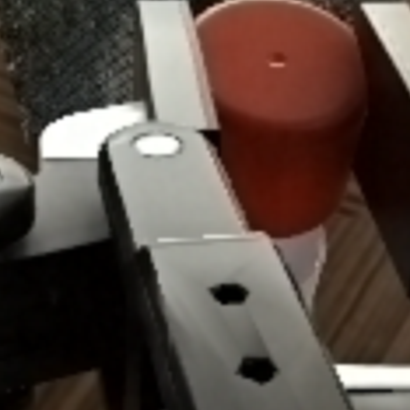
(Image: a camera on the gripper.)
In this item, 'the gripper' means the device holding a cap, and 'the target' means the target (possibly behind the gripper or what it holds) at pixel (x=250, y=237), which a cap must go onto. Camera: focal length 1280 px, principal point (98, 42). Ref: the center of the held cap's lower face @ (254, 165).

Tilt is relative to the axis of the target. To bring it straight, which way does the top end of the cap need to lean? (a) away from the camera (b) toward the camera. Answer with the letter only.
b
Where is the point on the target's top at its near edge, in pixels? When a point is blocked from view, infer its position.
(234, 304)
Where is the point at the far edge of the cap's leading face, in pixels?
(271, 99)
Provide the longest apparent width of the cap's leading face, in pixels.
188
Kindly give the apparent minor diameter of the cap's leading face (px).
143
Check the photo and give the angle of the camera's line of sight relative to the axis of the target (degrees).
32
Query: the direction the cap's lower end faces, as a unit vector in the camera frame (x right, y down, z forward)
[-0.04, 0.70, 0.71]
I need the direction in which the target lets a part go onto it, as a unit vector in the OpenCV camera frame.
[-0.03, 0.63, 0.78]
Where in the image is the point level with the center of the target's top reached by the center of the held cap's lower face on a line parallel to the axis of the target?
(238, 235)
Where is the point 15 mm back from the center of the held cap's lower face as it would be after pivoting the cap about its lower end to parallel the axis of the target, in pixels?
(269, 101)
